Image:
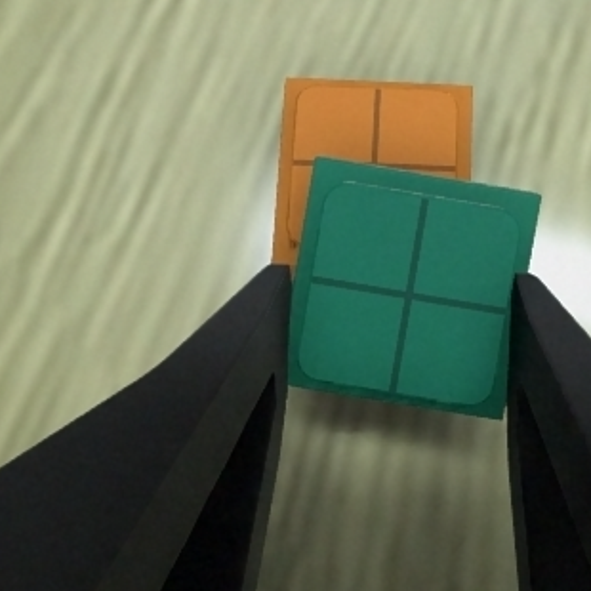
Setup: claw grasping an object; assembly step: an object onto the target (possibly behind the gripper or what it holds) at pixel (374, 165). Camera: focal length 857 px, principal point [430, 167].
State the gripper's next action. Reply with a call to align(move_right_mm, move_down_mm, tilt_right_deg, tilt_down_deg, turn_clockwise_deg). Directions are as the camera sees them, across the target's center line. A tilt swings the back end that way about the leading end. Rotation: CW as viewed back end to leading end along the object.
align(-5.6, -18.6, 1, -15, -7)
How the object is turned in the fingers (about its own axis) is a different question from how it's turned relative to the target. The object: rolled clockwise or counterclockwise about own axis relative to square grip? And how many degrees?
7° clockwise
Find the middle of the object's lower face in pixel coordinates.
[409, 279]
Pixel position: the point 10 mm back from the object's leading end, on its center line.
[409, 290]
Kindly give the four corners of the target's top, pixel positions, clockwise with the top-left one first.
[295, 81], [460, 89], [456, 252], [283, 246]
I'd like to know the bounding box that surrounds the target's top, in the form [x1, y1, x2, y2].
[283, 81, 460, 252]
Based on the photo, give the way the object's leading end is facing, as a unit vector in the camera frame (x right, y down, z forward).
[-0.02, -0.02, 1.00]
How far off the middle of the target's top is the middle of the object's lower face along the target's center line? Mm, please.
Unclear from nearly end-on: roughly 0 to 10 mm. A look from the side would settle it.
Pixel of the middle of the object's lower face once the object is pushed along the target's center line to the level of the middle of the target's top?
[408, 283]
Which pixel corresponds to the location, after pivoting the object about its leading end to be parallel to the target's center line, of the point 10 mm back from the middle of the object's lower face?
[410, 270]
